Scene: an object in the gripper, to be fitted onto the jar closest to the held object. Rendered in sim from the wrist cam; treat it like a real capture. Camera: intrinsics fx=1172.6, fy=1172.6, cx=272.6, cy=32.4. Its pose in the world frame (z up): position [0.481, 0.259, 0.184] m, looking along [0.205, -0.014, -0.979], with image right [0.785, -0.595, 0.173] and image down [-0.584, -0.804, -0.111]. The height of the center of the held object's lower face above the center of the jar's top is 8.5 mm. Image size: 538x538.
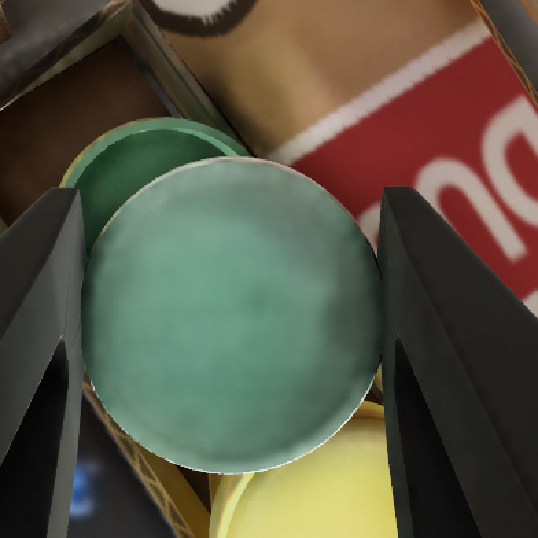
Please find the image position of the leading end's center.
(232, 302)
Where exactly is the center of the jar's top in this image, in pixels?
(168, 230)
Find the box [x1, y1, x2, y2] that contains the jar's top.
[53, 118, 278, 345]
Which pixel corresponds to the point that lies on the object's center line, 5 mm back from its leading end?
(232, 310)
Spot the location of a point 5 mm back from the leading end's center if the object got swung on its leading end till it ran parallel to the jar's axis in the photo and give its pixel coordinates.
(239, 307)
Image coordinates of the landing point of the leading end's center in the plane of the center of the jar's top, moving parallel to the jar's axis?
(222, 293)
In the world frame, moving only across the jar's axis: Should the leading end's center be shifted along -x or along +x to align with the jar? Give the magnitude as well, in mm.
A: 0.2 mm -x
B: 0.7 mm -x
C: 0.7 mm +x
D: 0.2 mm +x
B
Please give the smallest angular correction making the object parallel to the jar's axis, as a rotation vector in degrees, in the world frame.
[3, 8, 0]
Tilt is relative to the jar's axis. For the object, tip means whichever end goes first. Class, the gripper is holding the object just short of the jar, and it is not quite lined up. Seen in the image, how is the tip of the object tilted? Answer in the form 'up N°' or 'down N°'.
up 2°
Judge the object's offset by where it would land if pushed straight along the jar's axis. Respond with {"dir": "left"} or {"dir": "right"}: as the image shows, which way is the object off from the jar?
{"dir": "right"}
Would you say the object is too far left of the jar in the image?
No
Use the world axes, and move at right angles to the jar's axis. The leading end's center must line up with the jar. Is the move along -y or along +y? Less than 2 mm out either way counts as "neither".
+y
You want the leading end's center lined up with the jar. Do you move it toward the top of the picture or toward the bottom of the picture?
up
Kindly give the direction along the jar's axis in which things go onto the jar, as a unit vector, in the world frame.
[0.00, 0.00, -1.00]
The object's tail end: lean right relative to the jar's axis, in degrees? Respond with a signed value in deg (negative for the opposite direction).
-8
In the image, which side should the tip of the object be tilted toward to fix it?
Left
